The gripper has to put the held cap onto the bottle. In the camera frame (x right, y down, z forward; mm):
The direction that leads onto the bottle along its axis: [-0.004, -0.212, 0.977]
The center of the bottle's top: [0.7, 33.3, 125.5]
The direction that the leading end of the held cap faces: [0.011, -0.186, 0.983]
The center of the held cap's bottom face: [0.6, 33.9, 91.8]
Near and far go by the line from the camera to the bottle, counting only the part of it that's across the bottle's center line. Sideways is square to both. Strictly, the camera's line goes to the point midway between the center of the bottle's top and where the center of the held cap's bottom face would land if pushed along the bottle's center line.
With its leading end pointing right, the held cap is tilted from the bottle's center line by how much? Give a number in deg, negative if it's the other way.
1

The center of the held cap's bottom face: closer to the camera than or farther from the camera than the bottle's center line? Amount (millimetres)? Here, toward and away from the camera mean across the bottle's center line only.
6.5 mm closer

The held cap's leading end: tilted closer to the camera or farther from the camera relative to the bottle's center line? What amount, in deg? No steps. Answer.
2 degrees farther
